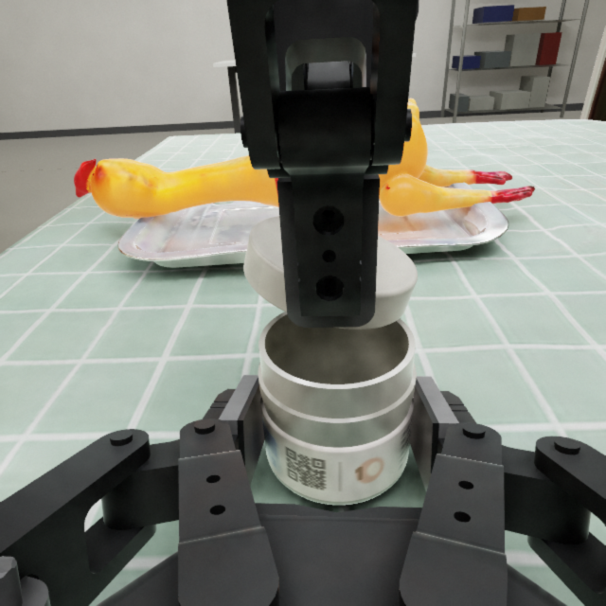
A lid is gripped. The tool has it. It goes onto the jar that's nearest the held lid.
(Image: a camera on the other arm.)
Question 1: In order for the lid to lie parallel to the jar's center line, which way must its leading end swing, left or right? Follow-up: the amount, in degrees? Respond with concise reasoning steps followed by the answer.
Leading end at [325, 280]
10 mm back along its center line: [333, 253]
If it were straight, that would be at [325, 252]
The difference has a component of 8.6 px right
At about 3.24 px/mm, that's 8.6 / 3.24 = 2.7 mm
Its rear end leans asin(2.7 / 10) = 16° that way, so its leading end points left
Answer: Right, 16°
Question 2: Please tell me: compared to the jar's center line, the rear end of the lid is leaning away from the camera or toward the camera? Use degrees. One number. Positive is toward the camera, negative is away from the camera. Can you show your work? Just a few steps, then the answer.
If it were straight, the lid would be seen about 63° from end-on
It's seen about 63° from end-on
Its rear end leans 63 - 63 = 0°
Answer: 0
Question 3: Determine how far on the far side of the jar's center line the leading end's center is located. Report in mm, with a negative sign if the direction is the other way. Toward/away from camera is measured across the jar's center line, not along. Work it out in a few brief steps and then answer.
Leading end at [325, 280], jar at [335, 338]
Gap along the axis ≈ 9.8 mm
Pushed straight on, it lands at [326, 307]
Its miss has a component of 30.6 px away from the camera
Scale that way ≈ 1.69 px/mm
Offset = 30.6 / 1.69 = 18.1 mm
Answer: 18.1
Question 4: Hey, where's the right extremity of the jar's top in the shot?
[414, 337]
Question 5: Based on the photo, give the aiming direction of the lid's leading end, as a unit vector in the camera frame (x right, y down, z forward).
[-0.22, 0.84, 0.50]
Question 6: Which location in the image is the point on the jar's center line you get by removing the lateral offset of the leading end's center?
[335, 309]
